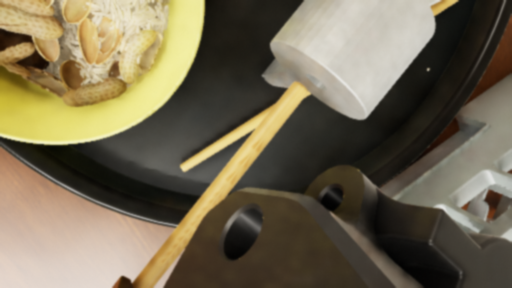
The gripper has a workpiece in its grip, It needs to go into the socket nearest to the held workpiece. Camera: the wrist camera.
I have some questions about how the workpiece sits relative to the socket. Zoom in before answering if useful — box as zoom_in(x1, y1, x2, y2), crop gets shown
zoom_in(240, 20, 360, 140)
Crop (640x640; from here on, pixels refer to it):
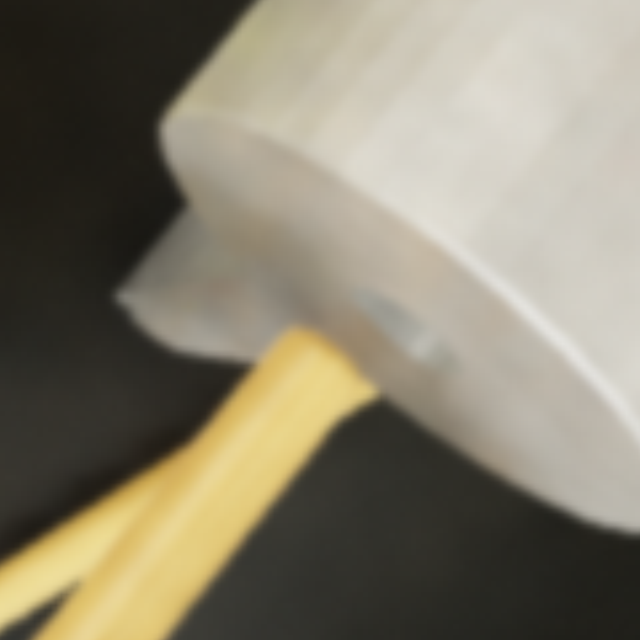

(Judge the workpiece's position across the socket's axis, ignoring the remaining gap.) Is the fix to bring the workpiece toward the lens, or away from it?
Away from the lens, 4 mm.

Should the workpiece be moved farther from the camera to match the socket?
Yes

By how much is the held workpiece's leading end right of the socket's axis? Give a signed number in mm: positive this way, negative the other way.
-4

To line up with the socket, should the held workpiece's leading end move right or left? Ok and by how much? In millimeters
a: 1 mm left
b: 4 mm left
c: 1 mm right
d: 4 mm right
d
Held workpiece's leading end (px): (330, 350)
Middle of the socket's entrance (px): (407, 332)
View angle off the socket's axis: 77°
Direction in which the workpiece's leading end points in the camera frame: [0.62, -0.78, 0.01]
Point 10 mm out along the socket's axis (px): (324, 434)
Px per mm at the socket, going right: 13.2
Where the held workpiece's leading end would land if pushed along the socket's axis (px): (377, 291)
